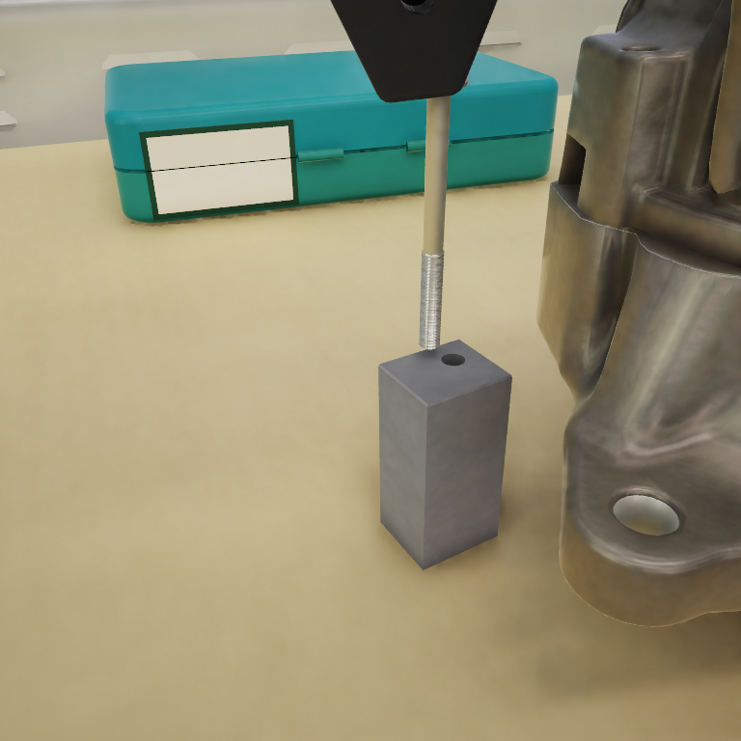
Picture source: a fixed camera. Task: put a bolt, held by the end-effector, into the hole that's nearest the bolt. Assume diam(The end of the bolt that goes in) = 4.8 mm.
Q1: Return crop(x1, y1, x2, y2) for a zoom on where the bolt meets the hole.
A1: crop(340, 180, 550, 390)
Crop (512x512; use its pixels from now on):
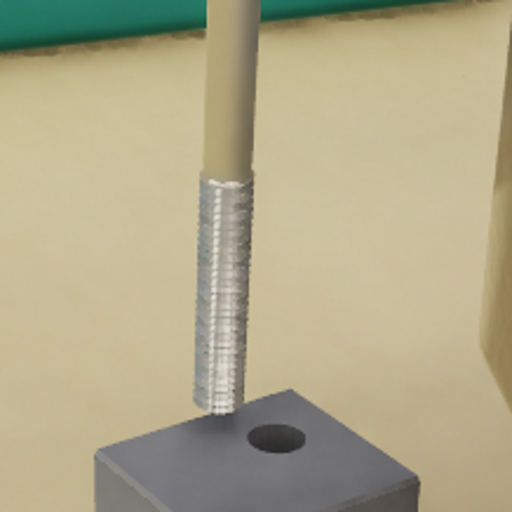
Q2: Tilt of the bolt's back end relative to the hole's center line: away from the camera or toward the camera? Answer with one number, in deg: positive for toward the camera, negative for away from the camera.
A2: 6
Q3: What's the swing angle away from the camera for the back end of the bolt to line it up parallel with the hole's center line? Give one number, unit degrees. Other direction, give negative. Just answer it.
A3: 6
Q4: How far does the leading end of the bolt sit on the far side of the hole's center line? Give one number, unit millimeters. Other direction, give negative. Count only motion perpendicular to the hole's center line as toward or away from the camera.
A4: 2.0
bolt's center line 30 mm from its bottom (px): (229, 111)
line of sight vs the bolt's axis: 55°
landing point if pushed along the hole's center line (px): (217, 425)
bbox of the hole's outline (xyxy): [247, 423, 306, 453]
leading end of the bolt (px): (218, 404)
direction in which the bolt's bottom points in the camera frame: [0.02, 0.80, 0.60]
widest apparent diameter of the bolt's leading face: 51 px
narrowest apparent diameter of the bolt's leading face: 29 px
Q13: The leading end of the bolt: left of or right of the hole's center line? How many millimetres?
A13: left, 5.5 mm
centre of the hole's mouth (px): (276, 438)
